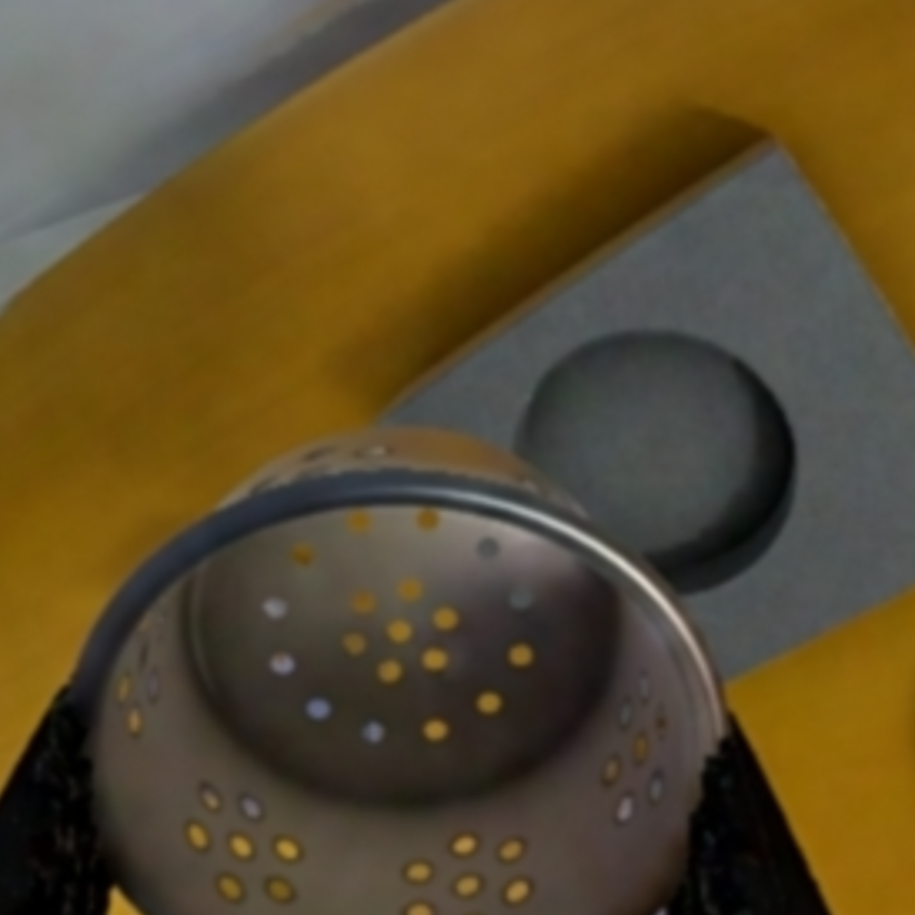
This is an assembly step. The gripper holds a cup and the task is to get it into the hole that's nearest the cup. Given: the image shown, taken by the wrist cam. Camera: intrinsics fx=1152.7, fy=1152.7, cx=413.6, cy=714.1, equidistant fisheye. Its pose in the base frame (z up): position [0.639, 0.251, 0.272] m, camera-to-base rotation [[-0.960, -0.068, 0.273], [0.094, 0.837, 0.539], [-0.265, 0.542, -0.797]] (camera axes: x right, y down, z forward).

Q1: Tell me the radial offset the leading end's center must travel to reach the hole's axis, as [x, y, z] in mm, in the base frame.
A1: [-24.8, 17.9, 0.0]

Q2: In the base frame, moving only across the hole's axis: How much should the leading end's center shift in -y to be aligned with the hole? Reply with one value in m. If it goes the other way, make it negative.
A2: -0.0179

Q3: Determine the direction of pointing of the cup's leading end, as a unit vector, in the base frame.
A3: [0.26, -0.02, -0.96]

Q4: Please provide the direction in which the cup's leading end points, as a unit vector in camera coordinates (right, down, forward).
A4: [0.00, -0.56, 0.83]

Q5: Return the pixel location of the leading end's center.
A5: [399, 629]

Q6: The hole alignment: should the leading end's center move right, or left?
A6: right

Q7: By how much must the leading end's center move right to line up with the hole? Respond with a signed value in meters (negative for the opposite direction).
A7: 0.0297

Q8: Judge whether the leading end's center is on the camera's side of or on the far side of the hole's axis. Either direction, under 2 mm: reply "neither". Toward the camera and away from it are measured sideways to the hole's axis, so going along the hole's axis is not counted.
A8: camera's side

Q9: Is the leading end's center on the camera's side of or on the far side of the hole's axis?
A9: camera's side

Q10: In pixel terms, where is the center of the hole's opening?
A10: [653, 469]

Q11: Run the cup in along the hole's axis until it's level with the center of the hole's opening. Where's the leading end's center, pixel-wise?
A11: [538, 389]

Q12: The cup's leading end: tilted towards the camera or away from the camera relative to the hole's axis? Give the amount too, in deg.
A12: away, 4.6°

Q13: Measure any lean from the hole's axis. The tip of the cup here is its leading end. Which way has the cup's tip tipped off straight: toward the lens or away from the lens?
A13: Away from the lens, by 4.6°.

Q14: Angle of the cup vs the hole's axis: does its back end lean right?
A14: yes

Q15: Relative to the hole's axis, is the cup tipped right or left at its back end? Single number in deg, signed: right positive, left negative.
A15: 14.6

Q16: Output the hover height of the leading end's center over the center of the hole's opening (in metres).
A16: 0.1086 m

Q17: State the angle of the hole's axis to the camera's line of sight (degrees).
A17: 21.5°

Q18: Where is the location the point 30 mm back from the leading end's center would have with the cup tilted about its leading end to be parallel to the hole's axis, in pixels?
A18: [327, 756]
